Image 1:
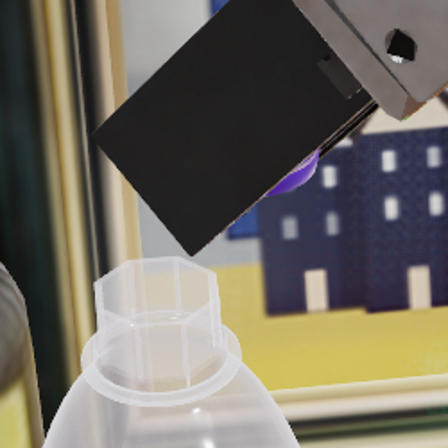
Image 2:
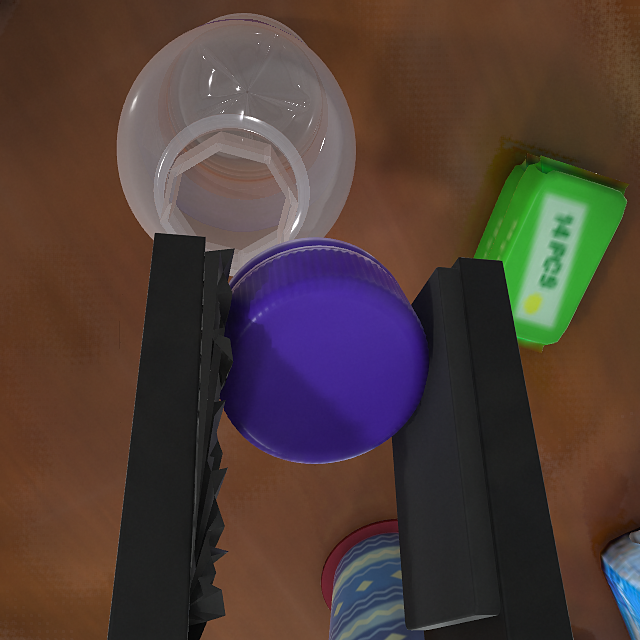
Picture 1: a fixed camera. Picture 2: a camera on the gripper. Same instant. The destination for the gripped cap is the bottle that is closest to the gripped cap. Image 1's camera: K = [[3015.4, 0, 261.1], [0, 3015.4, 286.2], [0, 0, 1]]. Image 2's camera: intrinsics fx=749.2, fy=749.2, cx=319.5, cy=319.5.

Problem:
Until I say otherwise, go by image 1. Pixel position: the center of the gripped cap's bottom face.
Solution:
(237, 158)
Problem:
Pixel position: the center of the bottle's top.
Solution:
(156, 291)
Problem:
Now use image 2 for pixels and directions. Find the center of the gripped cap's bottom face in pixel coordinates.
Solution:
(310, 326)
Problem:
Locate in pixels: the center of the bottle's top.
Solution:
(228, 213)
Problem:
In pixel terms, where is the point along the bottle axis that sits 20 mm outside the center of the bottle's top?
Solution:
(223, 245)
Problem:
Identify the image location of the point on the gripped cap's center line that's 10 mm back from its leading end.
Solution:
(320, 357)
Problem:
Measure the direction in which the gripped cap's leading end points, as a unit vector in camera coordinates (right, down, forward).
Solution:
[-0.15, -0.45, 0.88]
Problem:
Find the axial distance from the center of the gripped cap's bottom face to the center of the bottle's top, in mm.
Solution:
24.5
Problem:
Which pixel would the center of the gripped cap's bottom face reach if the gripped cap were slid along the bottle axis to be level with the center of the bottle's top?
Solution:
(302, 275)
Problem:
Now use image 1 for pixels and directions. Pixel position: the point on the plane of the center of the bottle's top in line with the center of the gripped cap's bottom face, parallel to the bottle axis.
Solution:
(243, 268)
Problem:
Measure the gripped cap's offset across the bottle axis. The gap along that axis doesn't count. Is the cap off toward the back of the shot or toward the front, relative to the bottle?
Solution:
Toward the back
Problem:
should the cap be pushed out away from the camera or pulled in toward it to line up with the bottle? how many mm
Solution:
pulled in toward the camera, 6.1 mm
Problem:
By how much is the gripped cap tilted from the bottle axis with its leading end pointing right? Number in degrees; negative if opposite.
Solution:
-6
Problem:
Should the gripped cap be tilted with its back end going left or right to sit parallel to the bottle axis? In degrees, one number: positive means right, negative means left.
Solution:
-6
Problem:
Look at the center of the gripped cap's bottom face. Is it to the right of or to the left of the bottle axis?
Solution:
right
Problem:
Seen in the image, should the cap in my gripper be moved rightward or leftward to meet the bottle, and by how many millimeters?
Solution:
Leftward, 16.6 mm
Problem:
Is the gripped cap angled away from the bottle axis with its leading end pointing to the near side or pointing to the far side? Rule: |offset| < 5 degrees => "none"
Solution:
none
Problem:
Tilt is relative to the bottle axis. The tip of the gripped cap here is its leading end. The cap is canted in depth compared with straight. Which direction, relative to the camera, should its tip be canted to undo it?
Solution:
Away from the camera
